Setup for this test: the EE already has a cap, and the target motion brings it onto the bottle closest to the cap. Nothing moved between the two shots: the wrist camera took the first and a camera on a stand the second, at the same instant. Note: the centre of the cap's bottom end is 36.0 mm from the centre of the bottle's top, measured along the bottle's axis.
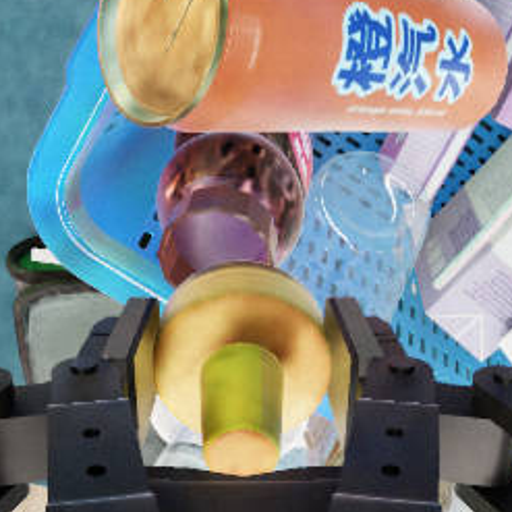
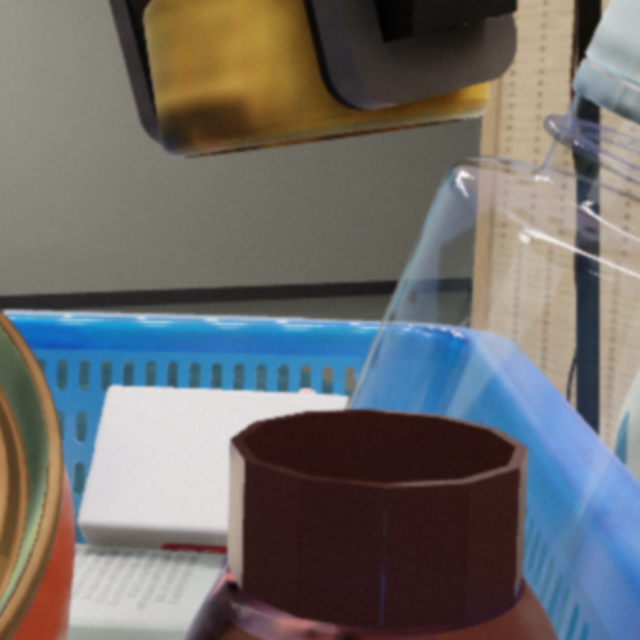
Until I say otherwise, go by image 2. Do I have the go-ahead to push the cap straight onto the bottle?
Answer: Not yet. Swing the cap's rear end 9.2° to the right, pivoting on its leading end. Move the cap 7 mm to the right and 9 mm toward the viewer. Then slide it straight on.
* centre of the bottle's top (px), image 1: [214, 259]
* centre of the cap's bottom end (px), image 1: [241, 332]
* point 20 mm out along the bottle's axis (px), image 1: [204, 297]
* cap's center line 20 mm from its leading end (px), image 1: [241, 377]
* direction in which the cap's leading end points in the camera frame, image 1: [0.02, -0.34, 0.94]
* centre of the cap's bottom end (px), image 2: [327, 138]
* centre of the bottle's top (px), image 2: [379, 442]
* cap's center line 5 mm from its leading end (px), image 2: [322, 98]
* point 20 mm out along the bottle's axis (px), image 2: [383, 276]
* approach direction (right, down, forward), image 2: [-0.02, 1.00, 0.08]
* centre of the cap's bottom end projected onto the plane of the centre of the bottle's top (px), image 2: [320, 422]
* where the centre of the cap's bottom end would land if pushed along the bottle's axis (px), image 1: [254, 259]
